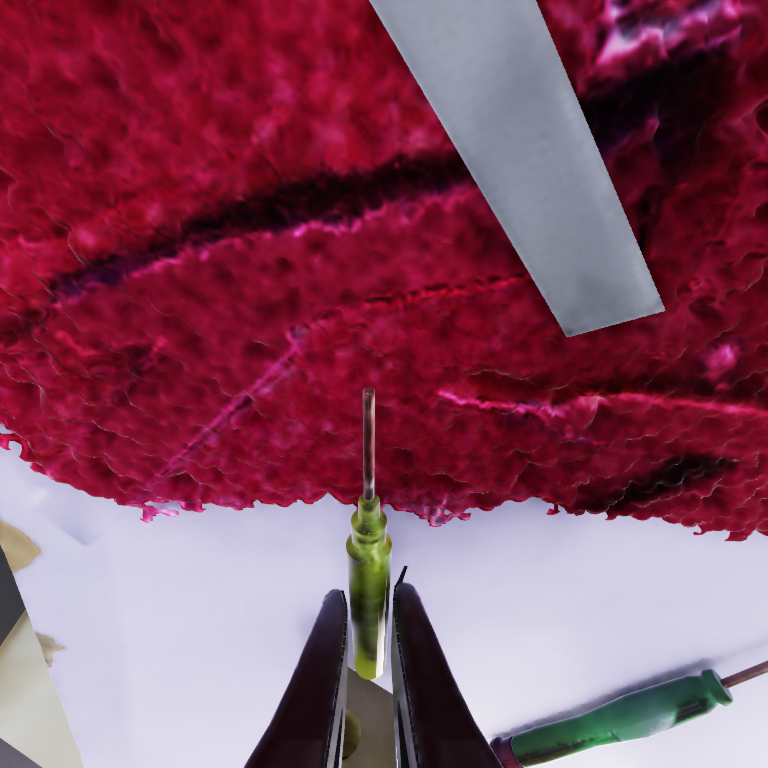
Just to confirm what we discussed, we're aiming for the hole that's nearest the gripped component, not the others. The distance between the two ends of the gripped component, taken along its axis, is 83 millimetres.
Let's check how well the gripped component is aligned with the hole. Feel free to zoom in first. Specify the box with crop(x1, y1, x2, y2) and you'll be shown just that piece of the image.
crop(250, 488, 530, 768)
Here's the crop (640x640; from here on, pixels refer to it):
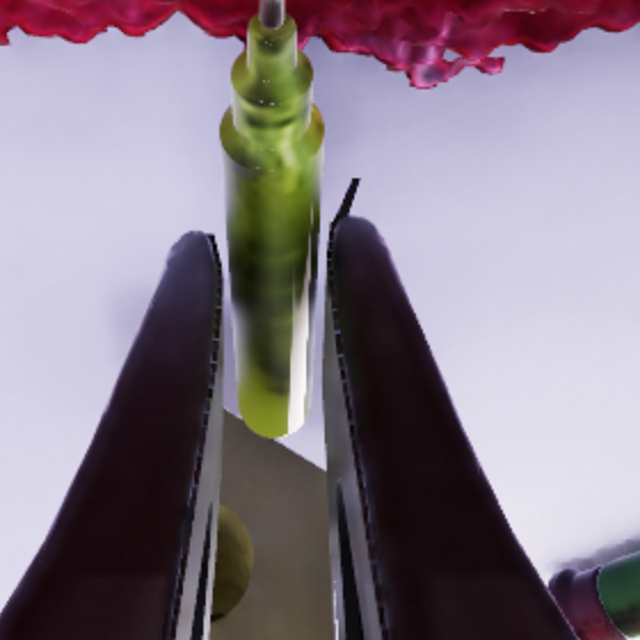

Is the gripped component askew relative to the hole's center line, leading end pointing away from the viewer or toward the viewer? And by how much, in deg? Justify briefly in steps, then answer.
If it were straight, the gripped component would be seen about 24° from end-on
It's seen about 24° from end-on
Its rear end leans 24 - 24 = 0°
So: 0°

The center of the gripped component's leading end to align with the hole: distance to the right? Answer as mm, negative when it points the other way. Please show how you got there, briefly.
Leading end at [274, 400], hole at [200, 561]
Gap along the axis ≈ 19.3 mm
Pushed straight in, it lands at [276, 477]
Its miss has a component of 82.7 px to the right
Scale that way ≈ 8.67 px/mm
Offset = 82.7 / 8.67 = 9.5 mm
So: -9.5

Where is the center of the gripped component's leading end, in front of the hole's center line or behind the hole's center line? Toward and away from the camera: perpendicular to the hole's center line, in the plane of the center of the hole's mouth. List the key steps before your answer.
Leading end at [274, 400], hole at [200, 561]
Gap along the axis ≈ 19.3 mm
Pushed straight in, it lands at [276, 477]
Its miss has a component of 70.1 px away from the viewer
Scale that way ≈ 10.08 px/mm
Offset = 70.1 / 10.08 = 7.0 mm
So: Behind
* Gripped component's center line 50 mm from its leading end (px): [272, 106]
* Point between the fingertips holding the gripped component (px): [274, 267]
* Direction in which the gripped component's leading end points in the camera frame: [-0.01, 0.84, 0.55]
